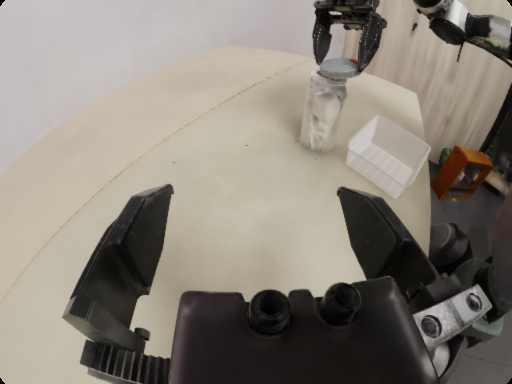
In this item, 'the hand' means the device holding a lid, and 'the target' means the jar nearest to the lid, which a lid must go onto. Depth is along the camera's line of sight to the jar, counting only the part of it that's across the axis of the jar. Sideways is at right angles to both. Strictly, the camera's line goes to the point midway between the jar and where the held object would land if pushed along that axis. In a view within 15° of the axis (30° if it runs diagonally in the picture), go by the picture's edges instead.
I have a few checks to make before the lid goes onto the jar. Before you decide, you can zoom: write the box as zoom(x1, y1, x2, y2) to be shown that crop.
zoom(290, 20, 390, 120)
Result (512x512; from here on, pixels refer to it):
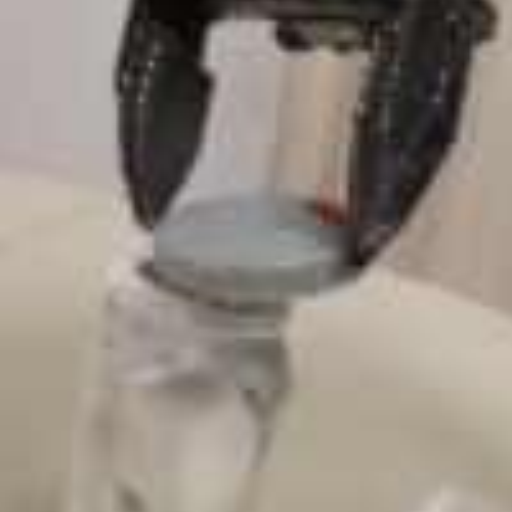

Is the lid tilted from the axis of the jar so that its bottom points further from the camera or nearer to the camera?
Further

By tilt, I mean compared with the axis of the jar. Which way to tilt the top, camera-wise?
Away from the camera.

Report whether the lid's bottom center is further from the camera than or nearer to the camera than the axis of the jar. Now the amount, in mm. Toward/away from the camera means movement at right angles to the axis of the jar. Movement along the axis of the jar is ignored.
Can't tell exactly from this view: probably between 25.0 mm nearer and 5.0 mm nearer. I'd look again from closer, or from another side.

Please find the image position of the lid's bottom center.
[262, 259]

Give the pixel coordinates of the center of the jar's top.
[202, 278]

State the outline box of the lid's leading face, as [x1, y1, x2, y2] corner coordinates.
[156, 223, 370, 302]

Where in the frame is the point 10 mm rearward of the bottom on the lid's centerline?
[257, 220]

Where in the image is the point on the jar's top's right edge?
[291, 299]

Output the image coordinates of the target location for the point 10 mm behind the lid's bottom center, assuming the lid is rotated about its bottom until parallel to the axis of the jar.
[269, 220]

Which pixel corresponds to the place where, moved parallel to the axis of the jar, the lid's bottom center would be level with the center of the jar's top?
[254, 300]
